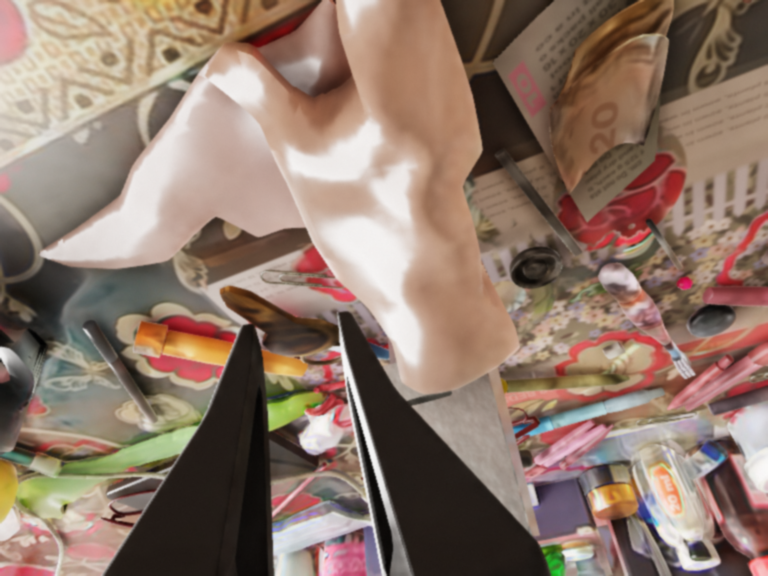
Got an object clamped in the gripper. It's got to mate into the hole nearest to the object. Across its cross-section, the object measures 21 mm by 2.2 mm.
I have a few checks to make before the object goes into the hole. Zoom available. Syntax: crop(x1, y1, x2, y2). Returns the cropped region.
crop(160, 210, 510, 560)
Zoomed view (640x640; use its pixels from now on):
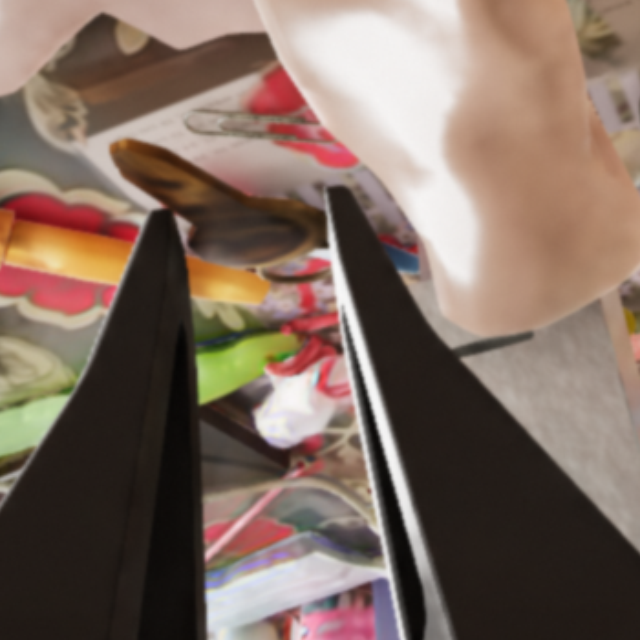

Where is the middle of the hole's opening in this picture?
(491, 343)

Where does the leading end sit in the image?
(326, 275)

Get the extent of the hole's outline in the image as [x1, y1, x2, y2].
[450, 328, 534, 358]

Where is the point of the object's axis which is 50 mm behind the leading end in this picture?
(144, 163)

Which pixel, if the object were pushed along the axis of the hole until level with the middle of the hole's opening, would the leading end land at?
(484, 376)

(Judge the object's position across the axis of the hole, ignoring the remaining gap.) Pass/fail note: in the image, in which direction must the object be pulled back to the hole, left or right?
Right

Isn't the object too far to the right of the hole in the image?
No

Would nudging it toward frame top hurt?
No

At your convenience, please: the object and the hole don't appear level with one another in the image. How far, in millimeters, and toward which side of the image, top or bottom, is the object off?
Toward the bottom, 8.0 mm

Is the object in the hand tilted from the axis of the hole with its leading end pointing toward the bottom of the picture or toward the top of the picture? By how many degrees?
0.0°
